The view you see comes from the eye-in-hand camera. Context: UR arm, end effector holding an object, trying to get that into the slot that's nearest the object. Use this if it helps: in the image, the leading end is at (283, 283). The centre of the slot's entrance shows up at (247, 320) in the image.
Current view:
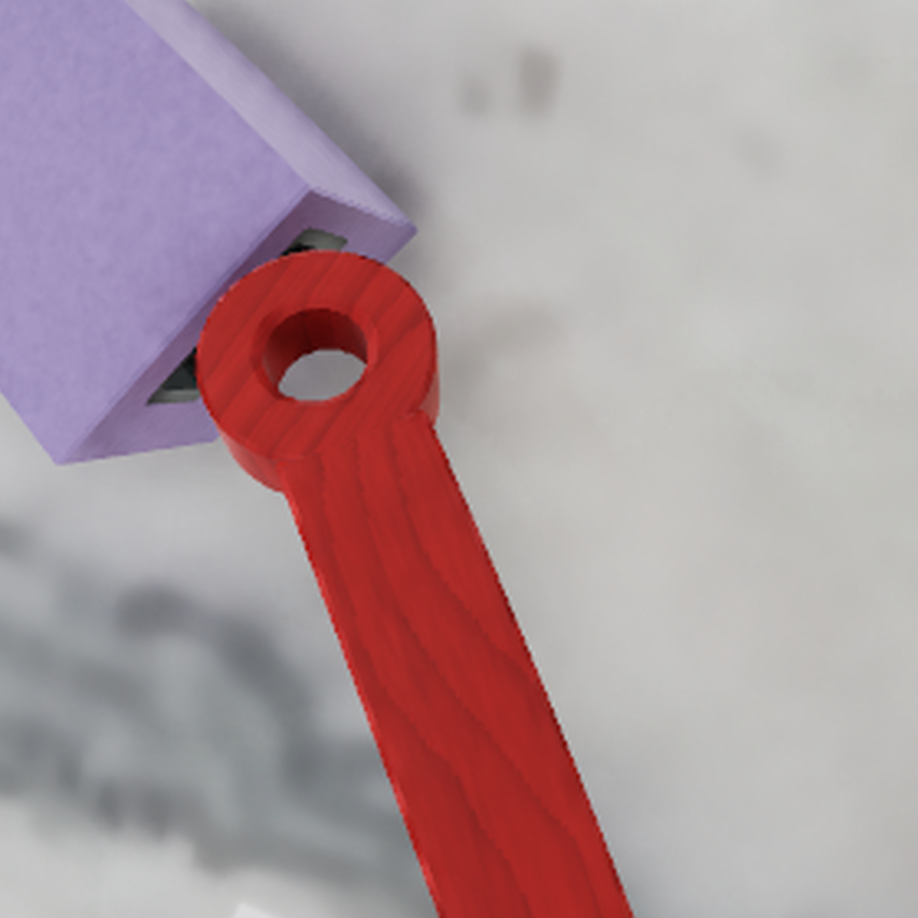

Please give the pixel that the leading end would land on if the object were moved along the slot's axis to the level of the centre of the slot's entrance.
(257, 254)
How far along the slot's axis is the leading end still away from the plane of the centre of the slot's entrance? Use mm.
4.1 mm
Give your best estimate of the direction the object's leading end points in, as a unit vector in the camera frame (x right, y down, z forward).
[-0.31, -0.87, 0.38]
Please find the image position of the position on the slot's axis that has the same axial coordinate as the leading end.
(270, 347)
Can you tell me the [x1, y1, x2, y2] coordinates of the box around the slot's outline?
[159, 243, 333, 391]
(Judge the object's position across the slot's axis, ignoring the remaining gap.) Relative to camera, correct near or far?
Far
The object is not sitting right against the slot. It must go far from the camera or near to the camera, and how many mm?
Far from the camera, by 13.1 mm.
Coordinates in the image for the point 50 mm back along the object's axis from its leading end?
(478, 770)
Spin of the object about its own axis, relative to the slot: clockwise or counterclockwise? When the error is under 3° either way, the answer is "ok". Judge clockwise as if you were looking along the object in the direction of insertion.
Clockwise
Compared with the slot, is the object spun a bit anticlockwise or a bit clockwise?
clockwise
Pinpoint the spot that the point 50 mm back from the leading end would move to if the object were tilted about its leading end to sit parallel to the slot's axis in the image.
(623, 679)
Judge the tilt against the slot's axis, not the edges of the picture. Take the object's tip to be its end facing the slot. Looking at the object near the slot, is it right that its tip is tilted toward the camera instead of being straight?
No
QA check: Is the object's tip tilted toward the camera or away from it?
The tip is tilted 15° away from the camera.
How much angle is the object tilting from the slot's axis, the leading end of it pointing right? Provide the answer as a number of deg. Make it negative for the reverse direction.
+16
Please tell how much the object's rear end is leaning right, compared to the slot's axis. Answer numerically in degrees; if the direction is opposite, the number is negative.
-16
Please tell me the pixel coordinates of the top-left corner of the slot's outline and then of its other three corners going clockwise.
(296, 243), (333, 252), (204, 388), (159, 391)
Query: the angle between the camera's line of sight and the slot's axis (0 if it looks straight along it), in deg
71°
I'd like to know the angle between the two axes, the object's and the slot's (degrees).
22°
